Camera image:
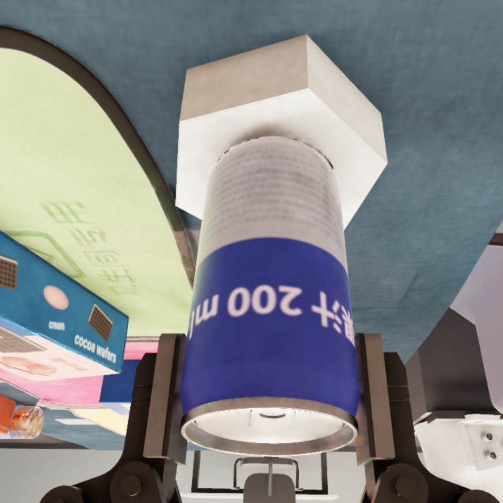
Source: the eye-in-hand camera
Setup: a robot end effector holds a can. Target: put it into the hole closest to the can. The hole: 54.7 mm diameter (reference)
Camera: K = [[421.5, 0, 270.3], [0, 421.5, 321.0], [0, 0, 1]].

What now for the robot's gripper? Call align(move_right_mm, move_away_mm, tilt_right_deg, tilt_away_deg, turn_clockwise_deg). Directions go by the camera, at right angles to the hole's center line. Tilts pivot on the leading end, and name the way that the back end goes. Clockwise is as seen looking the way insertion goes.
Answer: align(0.4, 7.4, 0, 6, 0)
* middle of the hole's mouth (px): (274,187)
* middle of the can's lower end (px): (273,185)
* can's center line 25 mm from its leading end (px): (272,231)
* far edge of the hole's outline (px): (273,226)
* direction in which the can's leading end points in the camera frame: [0.02, -0.86, 0.50]
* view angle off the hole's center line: 48°
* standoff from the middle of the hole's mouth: 5.8 mm
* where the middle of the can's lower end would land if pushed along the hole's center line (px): (273,174)
